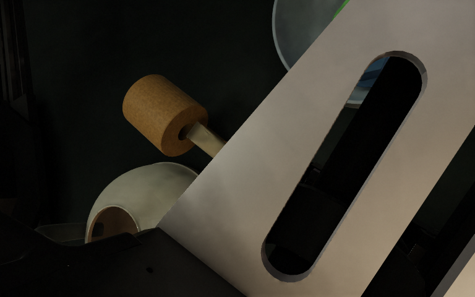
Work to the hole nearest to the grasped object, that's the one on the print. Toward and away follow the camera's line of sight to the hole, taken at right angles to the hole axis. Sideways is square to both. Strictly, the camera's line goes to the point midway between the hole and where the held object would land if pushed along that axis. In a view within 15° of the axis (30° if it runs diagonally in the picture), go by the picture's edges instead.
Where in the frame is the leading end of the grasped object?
[192, 129]
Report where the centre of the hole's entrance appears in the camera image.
[185, 131]
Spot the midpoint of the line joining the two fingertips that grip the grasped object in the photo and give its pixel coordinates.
[330, 234]
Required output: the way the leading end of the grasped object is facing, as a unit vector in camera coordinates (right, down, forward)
[-0.62, -0.46, 0.63]
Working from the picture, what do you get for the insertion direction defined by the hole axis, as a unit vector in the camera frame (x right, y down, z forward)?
[-0.71, -0.56, 0.42]
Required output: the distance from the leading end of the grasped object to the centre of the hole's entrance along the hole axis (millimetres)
1.1 mm
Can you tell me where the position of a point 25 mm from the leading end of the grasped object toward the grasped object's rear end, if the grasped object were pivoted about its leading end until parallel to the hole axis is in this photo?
[217, 149]
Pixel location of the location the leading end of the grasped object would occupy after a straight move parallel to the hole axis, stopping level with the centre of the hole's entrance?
[191, 128]
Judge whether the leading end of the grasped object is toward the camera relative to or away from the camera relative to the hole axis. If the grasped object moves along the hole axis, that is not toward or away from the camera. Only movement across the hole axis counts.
away
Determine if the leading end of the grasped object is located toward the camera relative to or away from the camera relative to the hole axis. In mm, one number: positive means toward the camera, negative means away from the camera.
-2.4
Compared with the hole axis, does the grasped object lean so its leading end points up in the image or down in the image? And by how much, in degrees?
down, 1°
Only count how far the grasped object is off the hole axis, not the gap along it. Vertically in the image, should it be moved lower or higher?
Lower
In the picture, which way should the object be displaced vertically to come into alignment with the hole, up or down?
Down
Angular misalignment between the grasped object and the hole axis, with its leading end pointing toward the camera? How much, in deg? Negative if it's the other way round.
-14
